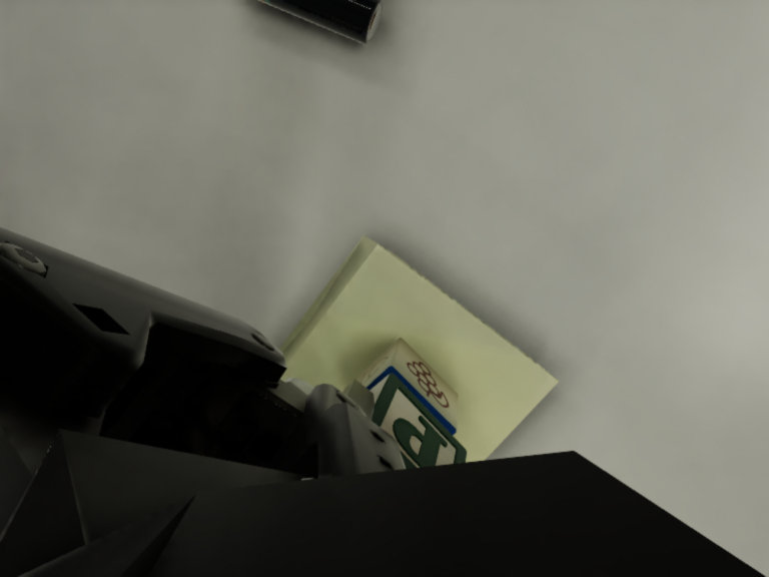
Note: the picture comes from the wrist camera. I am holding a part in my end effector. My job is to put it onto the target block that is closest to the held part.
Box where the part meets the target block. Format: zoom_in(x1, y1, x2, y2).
zoom_in(250, 250, 530, 530)
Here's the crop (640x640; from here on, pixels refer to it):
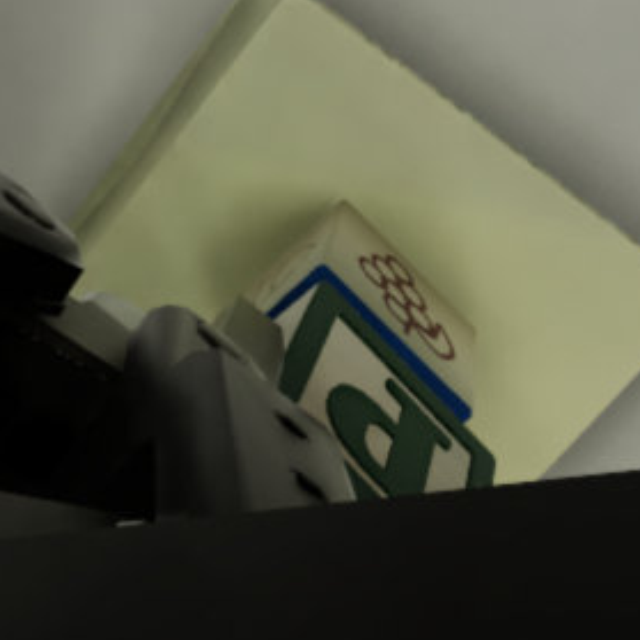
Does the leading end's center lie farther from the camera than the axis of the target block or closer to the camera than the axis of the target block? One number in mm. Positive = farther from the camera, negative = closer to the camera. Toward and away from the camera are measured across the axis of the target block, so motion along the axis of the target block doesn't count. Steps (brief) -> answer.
Leading end at [322, 438], target block at [321, 406]
Gap along the axis ≈ 23.1 mm
Pushed straight on, it lands at [342, 356]
Its miss has a component of 53.5 px closer to the camera
Scale that way ≈ 6.74 px/mm
Offset = 53.5 / 6.74 = 7.9 mm
Answer: -7.9
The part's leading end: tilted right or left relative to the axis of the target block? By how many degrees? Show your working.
Leading end at [322, 438]
10 mm back along its center line: [304, 483]
If it were straight, that would be at [311, 480]
The difference has a component of 6.0 px left
At about 8.94 px/mm, that's 6.0 / 8.94 = 0.7 mm
Its tail end leans asin(0.7 / 10) = 4° that way, so its leading end points right
Answer: 4 degrees right
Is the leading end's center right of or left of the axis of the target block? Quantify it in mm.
1.0 mm right
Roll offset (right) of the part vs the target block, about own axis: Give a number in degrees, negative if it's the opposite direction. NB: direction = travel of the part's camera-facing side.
+2
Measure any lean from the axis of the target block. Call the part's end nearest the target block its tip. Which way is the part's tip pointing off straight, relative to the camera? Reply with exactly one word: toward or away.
toward
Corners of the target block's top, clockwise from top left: [171, 399], [321, 262], [476, 413], [322, 544]
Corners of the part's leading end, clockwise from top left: [154, 418], [324, 276], [498, 458], [320, 589]
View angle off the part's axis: 32 degrees
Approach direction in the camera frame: [0.13, -0.23, 0.96]
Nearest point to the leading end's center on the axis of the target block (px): [298, 493]
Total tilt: 5 degrees
